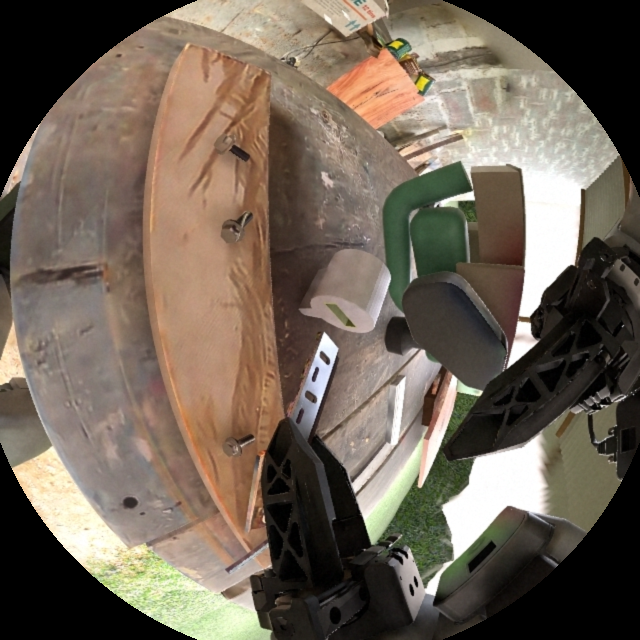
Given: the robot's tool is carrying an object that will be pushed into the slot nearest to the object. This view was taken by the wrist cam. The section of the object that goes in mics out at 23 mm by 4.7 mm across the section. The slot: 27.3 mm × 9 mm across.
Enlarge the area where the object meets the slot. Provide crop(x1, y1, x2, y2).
crop(250, 290, 420, 460)
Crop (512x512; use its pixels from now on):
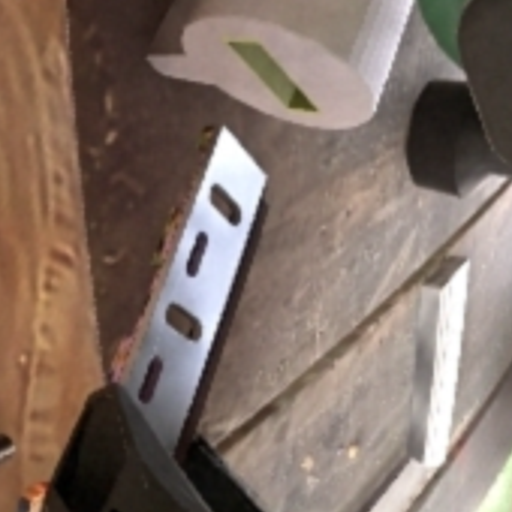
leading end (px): (241,157)
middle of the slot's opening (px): (275,78)
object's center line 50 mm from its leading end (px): (160,385)
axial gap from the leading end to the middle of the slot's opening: 19.6 mm
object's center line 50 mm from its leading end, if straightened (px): (140,380)
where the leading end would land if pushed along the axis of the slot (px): (276,78)

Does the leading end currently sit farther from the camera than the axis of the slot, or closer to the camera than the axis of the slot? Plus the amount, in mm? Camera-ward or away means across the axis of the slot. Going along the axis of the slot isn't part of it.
closer, 0.4 mm

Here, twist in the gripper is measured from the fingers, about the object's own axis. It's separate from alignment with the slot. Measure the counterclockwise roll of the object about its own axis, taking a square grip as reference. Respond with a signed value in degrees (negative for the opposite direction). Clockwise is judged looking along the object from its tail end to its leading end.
1

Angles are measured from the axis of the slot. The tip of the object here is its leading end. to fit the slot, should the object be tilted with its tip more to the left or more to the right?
right

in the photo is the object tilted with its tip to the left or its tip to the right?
left

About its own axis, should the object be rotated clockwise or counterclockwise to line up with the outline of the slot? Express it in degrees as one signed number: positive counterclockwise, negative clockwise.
0

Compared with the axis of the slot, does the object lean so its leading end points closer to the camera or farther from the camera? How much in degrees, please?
farther, 12 degrees

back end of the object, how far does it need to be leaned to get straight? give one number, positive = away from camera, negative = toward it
+12°
